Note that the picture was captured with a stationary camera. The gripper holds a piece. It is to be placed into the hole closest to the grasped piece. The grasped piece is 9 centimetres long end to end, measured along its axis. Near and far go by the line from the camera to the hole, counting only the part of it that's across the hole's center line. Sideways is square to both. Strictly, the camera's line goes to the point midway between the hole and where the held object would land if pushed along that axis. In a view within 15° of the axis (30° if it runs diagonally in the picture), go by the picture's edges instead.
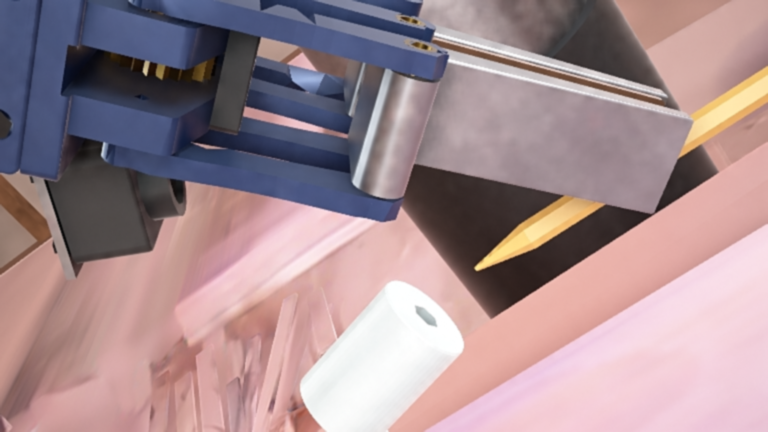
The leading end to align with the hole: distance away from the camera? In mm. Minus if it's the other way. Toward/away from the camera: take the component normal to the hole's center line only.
3
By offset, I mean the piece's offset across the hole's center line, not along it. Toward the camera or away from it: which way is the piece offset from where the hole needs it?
Toward
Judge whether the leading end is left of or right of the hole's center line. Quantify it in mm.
Right, 1 mm
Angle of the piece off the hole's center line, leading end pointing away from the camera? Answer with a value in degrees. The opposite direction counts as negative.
-7
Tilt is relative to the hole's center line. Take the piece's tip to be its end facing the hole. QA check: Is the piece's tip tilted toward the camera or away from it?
The tip is tilted 7° toward the camera.
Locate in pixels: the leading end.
(475, 269)
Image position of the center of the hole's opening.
(426, 316)
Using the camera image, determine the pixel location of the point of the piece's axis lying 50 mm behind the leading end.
(669, 146)
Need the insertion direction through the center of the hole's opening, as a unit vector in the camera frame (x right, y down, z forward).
[-0.63, 0.72, 0.30]
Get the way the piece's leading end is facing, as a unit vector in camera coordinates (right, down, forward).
[-0.82, 0.54, 0.20]
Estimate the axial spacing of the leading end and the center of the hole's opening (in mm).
17 mm
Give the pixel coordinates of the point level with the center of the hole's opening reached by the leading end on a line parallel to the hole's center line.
(426, 321)
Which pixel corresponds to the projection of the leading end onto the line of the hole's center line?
(474, 264)
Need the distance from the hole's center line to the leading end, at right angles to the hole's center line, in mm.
3 mm
